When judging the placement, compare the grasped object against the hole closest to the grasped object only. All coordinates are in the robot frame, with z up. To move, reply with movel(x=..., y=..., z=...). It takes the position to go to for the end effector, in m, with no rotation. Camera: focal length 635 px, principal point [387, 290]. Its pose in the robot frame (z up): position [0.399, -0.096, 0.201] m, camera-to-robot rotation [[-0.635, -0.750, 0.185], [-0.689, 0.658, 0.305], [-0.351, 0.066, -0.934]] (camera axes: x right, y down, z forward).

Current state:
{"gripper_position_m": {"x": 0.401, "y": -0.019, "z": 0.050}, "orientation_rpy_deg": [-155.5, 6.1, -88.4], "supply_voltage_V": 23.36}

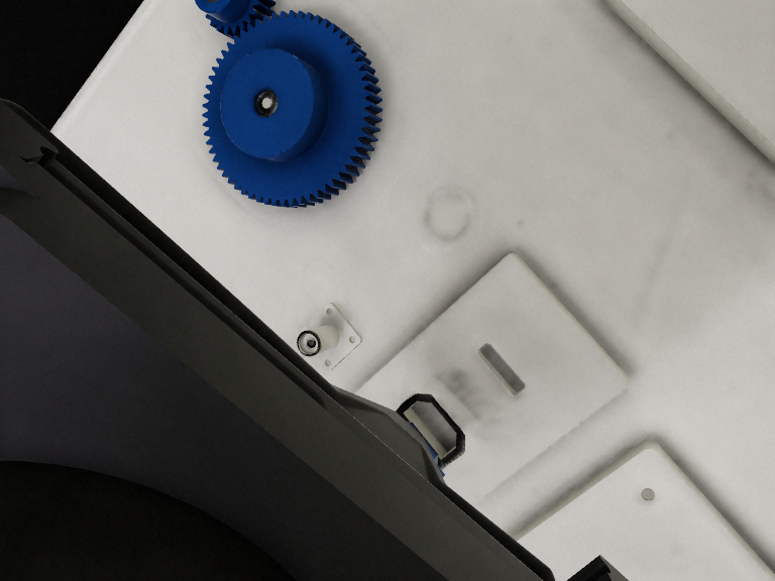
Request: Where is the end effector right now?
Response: {"x": 0.401, "y": -0.019, "z": 0.050}

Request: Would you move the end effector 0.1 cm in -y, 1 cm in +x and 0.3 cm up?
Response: movel(x=0.411, y=-0.020, z=0.053)

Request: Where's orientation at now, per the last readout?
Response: [-155.5, 6.1, -88.4]

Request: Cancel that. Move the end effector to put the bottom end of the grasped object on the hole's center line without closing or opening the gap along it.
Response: movel(x=0.401, y=-0.019, z=0.050)
